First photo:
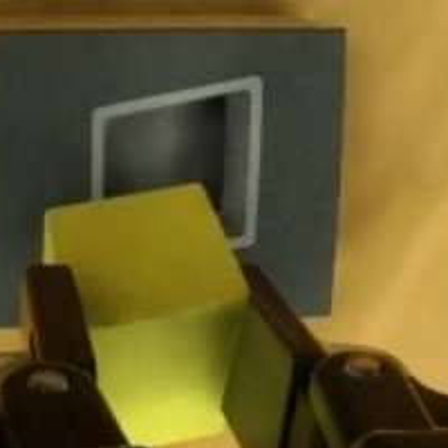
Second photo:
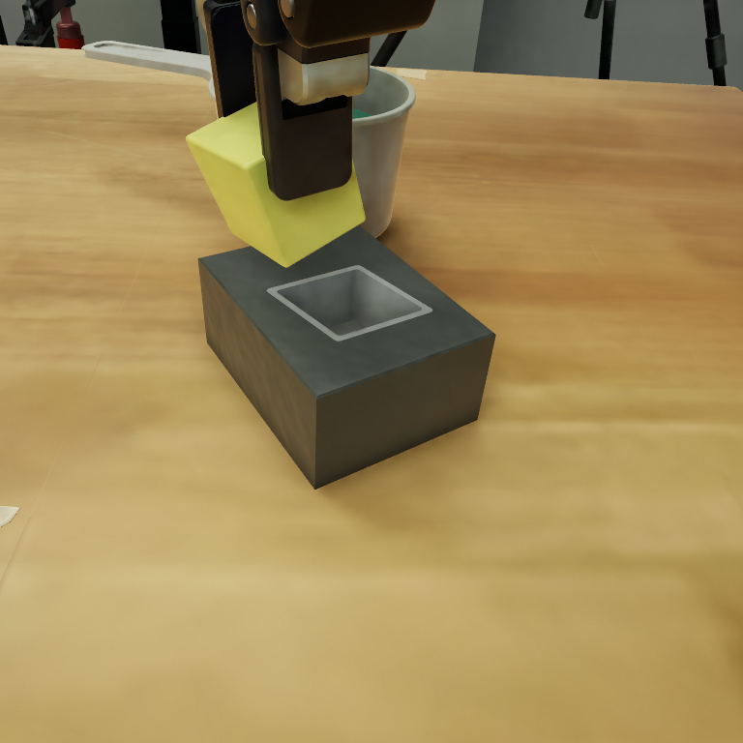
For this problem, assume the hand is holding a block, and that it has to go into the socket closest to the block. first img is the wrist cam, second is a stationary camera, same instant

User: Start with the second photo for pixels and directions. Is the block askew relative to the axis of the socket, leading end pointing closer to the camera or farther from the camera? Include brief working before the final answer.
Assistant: Leading end at (298, 227)
10 mm back along its center line: (287, 200)
If it were straight, that would be at (298, 195)
The difference has a component of 2.9 px closer to the camera
At about 1.54 px/mm, that's 2.9 / 1.54 = 1.9 mm
Its tail end leans asin(1.9 / 10) = 11° that way, so its leading end points farther from the camera
Final answer: farther
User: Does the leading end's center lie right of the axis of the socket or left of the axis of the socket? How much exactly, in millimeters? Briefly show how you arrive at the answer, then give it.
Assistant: Leading end at (298, 227), socket at (349, 300)
Gap along the axis ≈ 20.0 mm
Pushed straight in, it lands at (298, 285)
Its miss has a component of 51.2 px left
Scale that way ≈ 3.24 px/mm
Offset = 51.2 / 3.24 = 15.8 mm
Final answer: left, 15.8 mm
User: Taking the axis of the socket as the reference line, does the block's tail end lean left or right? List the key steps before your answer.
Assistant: Leading end at (298, 227)
10 mm back along its center line: (287, 200)
If it were straight, that would be at (298, 195)
The difference has a component of 9.9 px left
At about 3.54 px/mm, that's 9.9 / 3.54 = 2.8 mm
Its tail end leans asin(2.8 / 10) = 16° that way, so its leading end points right
Final answer: left
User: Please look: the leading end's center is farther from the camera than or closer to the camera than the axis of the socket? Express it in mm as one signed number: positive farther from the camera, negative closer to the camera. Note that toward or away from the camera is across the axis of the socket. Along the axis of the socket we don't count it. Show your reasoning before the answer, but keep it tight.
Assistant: The second photo: leading end at (298, 227), socket at (349, 300)
The first photo: leading end at (118, 258), socket at (176, 177)
Let g be the gap along the axis, d the offset away from the second photo's camera, and s the offset to the right in the second photo
s ≈ -15.8 mm
In the second photo it looks 20.3 mm out along the axis: 0.84 g + 0.55 d + 0.02 s = 20.3
In the first photo it looks 4.1 mm out along the axis: 0.29 g - 0.91 d - 0.31 s = 4.1
Solving: g = 19.8 mm, d = 7.2 mm
Final answer: 7.2
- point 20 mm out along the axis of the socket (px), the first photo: (197, 202)
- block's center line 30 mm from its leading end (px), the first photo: (144, 372)
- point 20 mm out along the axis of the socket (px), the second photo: (352, 241)
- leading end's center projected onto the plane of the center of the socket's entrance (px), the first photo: (104, 228)
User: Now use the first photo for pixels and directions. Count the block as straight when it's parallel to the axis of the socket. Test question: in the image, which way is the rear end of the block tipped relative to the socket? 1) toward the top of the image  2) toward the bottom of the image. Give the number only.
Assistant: 2
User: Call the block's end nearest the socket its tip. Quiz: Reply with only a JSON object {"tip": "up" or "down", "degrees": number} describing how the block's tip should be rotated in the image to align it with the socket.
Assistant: {"tip": "down", "degrees": 20}
